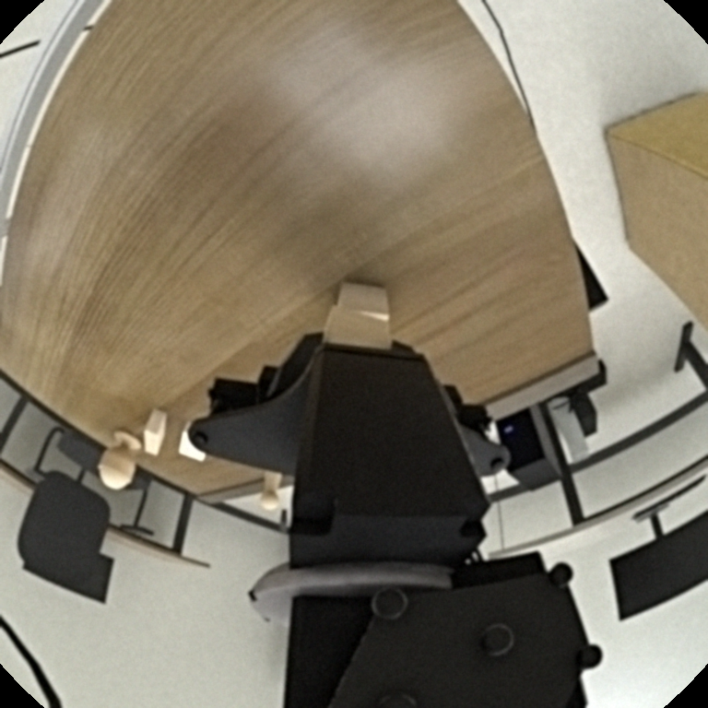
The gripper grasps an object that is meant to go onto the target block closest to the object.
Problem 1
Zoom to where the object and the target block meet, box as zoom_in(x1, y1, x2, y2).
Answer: zoom_in(260, 240, 430, 410)
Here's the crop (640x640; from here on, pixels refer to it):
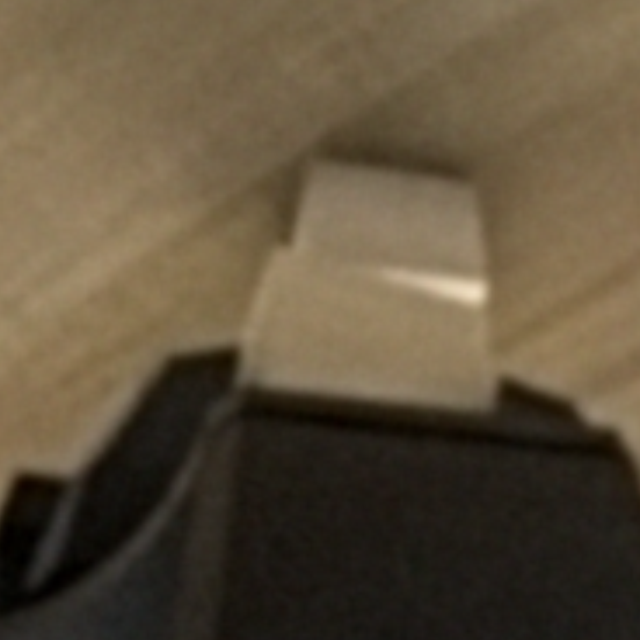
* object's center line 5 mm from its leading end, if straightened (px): (346, 378)

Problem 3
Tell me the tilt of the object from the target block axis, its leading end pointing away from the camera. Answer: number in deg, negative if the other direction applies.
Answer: 1
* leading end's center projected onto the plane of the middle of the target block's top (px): (350, 254)

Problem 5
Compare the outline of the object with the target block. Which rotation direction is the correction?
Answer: Counterclockwise
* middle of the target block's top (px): (378, 341)

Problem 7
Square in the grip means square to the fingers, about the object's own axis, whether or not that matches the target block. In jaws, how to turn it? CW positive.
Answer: -11°

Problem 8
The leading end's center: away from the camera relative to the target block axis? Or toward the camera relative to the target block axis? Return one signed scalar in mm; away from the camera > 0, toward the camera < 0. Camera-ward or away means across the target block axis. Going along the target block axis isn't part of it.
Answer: -16.9

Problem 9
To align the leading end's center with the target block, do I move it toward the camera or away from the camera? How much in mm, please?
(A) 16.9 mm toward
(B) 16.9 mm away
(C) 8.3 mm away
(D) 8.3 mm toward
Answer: B
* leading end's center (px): (347, 352)
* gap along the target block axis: 21.9 mm

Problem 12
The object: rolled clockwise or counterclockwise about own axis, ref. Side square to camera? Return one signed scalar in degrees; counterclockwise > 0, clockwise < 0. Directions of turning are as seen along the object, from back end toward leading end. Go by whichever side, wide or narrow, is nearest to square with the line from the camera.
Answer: -17
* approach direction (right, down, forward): [0.01, -0.71, 0.71]
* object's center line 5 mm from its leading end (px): (346, 377)
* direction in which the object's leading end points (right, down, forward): [0.02, -0.69, 0.72]
